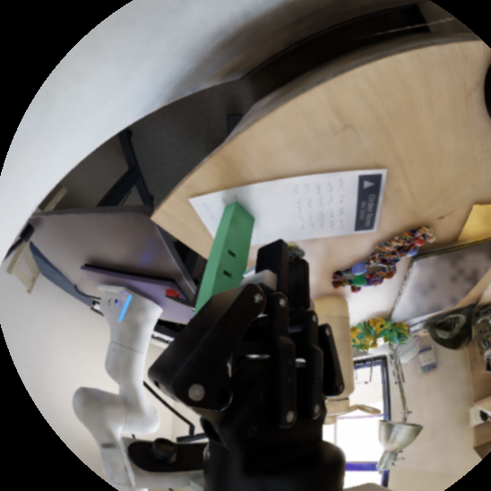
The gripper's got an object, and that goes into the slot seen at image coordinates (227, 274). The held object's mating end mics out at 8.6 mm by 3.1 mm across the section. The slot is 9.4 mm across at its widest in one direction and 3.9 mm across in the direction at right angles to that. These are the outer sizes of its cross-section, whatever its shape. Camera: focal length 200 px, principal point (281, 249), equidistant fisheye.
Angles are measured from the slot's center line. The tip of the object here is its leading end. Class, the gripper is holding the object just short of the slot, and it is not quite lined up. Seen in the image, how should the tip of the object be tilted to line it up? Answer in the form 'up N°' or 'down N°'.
up 6°
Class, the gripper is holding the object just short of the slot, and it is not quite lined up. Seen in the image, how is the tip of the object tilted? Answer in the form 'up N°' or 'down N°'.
down 6°
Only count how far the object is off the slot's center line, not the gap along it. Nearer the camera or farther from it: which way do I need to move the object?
Nearer the camera.
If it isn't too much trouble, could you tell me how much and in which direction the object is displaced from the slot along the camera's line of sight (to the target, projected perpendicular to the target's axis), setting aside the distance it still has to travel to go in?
5.9 mm away from the camera
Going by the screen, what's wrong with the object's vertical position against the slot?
It's low
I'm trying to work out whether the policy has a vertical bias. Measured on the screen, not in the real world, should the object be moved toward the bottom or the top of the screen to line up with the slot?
Top
